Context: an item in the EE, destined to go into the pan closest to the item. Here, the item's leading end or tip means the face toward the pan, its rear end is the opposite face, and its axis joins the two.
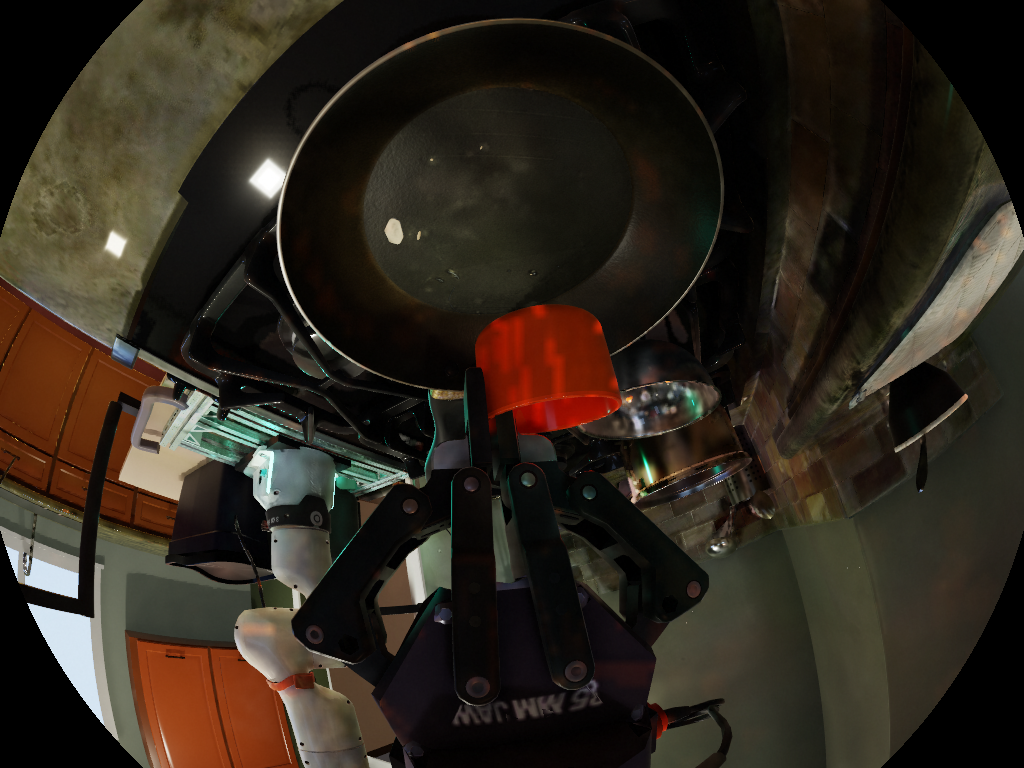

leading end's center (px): (537, 333)
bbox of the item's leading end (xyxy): [477, 301, 596, 357]
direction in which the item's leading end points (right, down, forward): [-0.14, -0.94, 0.32]
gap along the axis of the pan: 29.9 mm
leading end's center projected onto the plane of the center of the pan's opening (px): (521, 284)
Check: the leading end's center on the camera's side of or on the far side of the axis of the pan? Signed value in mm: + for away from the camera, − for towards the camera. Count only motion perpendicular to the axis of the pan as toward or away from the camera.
+11.0
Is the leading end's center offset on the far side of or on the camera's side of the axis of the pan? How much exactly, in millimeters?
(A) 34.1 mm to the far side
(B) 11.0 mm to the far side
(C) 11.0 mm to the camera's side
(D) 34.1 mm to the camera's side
B
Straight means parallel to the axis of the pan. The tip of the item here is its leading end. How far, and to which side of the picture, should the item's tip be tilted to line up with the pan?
6° to the left
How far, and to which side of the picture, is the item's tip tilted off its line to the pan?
6° to the right
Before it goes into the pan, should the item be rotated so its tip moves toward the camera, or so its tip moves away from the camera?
It should be rotated so its tip moves away from the camera.
